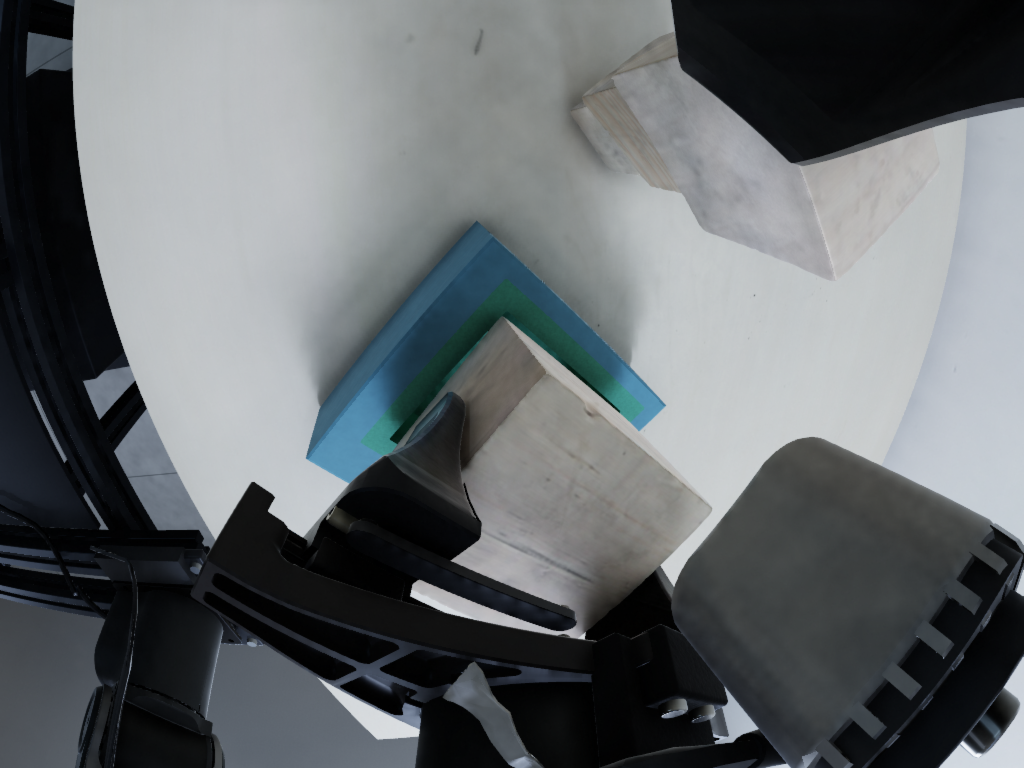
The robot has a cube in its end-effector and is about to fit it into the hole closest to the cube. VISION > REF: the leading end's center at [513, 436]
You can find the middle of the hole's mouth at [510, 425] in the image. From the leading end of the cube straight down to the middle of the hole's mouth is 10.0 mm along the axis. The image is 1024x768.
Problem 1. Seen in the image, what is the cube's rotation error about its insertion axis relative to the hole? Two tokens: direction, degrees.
anticlockwise 2
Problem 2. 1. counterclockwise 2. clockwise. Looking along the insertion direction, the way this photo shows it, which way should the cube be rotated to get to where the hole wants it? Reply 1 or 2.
2
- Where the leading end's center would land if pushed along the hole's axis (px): [508, 424]
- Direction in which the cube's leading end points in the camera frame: [-0.16, -0.32, 0.93]
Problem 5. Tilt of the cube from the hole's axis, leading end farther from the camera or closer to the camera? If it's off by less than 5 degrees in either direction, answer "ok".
Farther
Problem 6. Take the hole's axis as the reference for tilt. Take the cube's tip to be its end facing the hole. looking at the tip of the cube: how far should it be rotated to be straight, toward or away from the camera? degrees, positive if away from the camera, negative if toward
-10°
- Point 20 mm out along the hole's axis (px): [519, 450]
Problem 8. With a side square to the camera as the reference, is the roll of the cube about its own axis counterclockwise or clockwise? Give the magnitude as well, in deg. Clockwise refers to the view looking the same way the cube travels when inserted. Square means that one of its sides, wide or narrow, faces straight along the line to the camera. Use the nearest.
Counterclockwise, 30 degrees
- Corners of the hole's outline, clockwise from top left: [506, 310], [621, 411], [512, 510], [388, 439]
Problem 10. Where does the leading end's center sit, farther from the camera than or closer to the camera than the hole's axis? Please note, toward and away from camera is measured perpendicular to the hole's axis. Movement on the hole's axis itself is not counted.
Closer
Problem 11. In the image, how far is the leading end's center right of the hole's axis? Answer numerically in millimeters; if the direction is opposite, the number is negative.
-0.4
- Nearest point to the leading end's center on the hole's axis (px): [514, 437]
